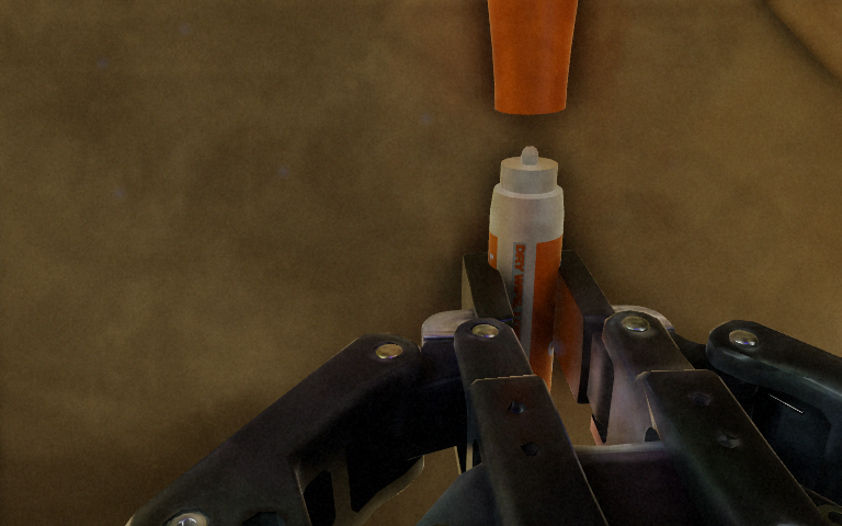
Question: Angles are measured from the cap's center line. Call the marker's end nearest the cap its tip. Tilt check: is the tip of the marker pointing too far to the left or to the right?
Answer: right
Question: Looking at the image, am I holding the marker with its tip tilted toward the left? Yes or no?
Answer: No
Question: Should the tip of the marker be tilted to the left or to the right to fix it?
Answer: The tip should be tilted to the left.
